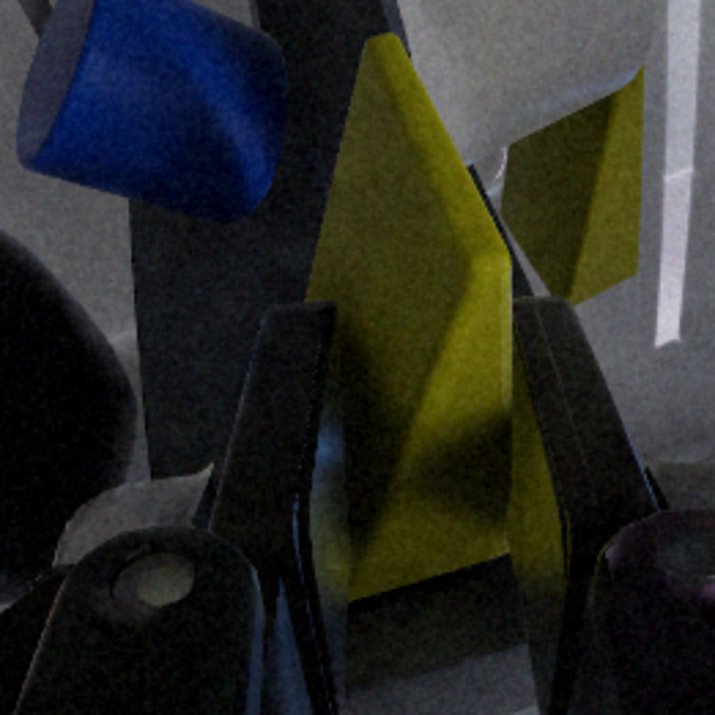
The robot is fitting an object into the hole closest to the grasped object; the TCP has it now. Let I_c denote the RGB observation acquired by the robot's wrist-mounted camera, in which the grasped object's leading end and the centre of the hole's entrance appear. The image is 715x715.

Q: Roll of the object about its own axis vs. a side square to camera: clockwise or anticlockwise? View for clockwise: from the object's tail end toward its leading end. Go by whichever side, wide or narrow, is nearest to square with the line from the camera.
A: Anticlockwise
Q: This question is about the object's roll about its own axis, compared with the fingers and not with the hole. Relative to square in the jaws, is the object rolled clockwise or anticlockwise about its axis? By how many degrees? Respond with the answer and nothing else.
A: Anticlockwise, 13°
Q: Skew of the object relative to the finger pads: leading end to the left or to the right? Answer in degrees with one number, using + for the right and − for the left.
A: 6
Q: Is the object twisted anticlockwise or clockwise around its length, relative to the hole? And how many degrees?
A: Anticlockwise, 1°
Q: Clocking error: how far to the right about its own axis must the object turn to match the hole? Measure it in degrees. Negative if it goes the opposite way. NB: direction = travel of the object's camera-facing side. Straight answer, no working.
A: -1
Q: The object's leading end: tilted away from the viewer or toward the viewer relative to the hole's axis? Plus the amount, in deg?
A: Toward, 2°
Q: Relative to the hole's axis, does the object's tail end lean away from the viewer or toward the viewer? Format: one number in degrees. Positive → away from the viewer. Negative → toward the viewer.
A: 2
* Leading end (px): x=390, y=467
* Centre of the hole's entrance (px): x=371, y=479
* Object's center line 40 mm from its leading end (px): x=325, y=224
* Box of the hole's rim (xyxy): [261, 350, 500, 626]
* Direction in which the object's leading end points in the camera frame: [0.13, 0.68, 0.73]
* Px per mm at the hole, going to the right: 8.6
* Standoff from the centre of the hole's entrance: 2 mm
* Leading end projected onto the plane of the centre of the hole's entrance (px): x=392, y=473
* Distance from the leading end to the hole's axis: 3 mm
